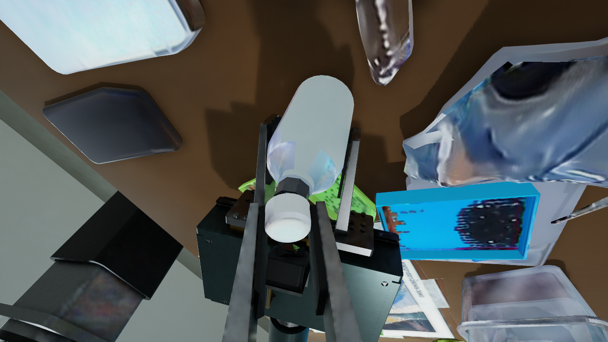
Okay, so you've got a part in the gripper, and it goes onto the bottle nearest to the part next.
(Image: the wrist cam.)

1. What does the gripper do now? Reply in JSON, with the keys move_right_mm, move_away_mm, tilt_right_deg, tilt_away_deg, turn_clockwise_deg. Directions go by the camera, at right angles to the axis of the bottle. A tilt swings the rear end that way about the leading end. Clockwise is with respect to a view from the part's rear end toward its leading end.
{"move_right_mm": -0.2, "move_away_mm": -1.2, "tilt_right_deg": -17, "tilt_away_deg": 6, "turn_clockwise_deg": 0}
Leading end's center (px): (287, 208)
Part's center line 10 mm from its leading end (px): (288, 225)
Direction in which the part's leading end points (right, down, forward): [-0.08, -0.67, 0.74]
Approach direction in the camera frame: [0.23, -0.66, 0.71]
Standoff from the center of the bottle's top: 3 mm
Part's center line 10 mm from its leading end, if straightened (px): (281, 225)
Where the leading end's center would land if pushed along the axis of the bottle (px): (289, 203)
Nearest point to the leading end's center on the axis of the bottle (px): (287, 207)
